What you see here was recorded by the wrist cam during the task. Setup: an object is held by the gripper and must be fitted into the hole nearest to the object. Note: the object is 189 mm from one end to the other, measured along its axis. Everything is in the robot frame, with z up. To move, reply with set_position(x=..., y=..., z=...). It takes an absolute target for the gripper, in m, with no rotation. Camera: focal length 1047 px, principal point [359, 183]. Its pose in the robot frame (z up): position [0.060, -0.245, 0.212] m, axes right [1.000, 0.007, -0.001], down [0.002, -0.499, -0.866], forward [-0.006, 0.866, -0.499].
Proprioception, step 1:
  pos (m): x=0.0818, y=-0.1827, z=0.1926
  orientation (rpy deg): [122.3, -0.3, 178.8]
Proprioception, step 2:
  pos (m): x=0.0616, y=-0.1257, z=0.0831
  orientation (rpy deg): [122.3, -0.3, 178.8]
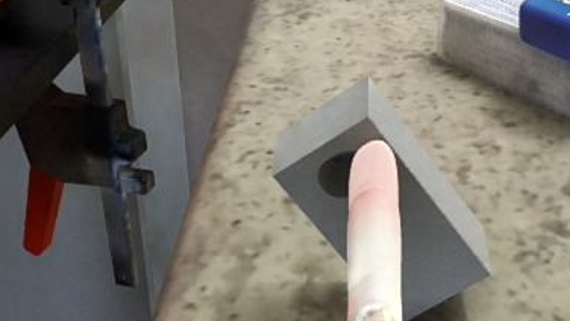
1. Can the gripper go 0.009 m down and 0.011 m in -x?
set_position(x=0.0506, y=-0.1257, z=0.0741)
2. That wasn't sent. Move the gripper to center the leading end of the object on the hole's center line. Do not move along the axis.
set_position(x=0.0546, y=-0.1257, z=0.0752)
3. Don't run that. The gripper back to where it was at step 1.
set_position(x=0.0818, y=-0.1827, z=0.1926)
